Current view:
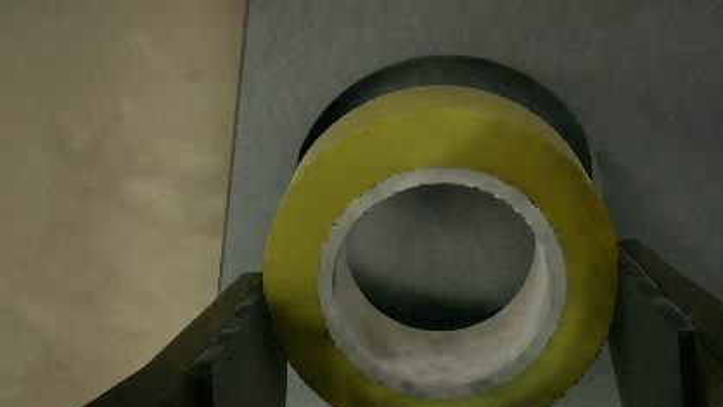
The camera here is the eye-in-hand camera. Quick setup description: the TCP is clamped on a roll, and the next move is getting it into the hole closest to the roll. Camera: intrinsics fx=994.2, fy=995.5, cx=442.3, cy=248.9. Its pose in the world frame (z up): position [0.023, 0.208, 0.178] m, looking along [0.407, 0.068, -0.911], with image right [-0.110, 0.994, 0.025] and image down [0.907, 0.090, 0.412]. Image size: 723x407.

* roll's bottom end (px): [440, 244]
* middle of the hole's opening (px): [446, 209]
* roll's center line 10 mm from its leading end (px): [441, 268]
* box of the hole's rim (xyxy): [290, 56, 601, 344]
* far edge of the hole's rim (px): [454, 345]
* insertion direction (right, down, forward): [-0.02, -0.41, 0.91]
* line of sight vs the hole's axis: 22°
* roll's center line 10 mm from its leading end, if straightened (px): [441, 272]
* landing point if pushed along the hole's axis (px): [437, 197]
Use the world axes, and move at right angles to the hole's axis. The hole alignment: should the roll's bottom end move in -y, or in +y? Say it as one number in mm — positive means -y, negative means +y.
-2
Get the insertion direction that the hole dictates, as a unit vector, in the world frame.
[0.00, 0.00, -1.00]
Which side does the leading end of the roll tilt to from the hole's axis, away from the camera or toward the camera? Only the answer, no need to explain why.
away
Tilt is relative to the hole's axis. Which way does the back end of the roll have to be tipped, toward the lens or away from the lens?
Away from the lens
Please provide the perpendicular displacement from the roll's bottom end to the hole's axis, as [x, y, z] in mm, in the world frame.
[2.0, 1.7, 0.0]
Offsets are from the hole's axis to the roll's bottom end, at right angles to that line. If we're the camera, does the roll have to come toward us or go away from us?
away from us
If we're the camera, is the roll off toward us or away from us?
toward us
